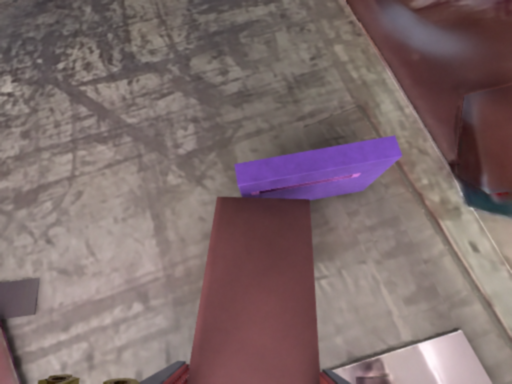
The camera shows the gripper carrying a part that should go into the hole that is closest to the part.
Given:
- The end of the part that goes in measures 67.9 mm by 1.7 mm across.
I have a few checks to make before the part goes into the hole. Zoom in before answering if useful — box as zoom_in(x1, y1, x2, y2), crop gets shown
zoom_in(150, 84, 450, 384)
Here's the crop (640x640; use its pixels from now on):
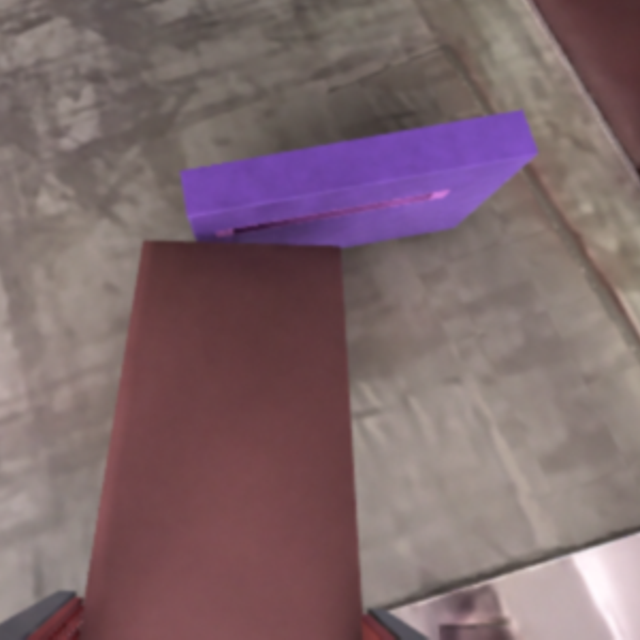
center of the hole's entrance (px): (332, 214)
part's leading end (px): (241, 242)
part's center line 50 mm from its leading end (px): (233, 386)
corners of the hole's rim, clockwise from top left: (232, 229), (434, 193), (428, 199), (233, 234)
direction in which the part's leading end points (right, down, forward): [0.06, -0.84, 0.53]
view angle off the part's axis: 59.0°
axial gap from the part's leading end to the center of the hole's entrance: 6.7 mm
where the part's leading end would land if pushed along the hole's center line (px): (238, 224)
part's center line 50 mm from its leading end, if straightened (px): (269, 391)

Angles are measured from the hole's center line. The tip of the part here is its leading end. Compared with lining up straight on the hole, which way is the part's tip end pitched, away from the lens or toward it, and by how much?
Away from the lens, 16.7°

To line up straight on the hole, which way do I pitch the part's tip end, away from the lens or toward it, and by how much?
Toward the lens, 16.7°

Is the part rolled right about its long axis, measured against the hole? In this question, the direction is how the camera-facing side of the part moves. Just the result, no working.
yes

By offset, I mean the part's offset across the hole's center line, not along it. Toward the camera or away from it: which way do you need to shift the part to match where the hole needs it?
Away

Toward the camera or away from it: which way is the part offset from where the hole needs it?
Toward

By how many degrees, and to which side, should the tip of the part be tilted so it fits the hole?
10.3° to the left

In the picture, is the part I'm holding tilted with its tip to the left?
No
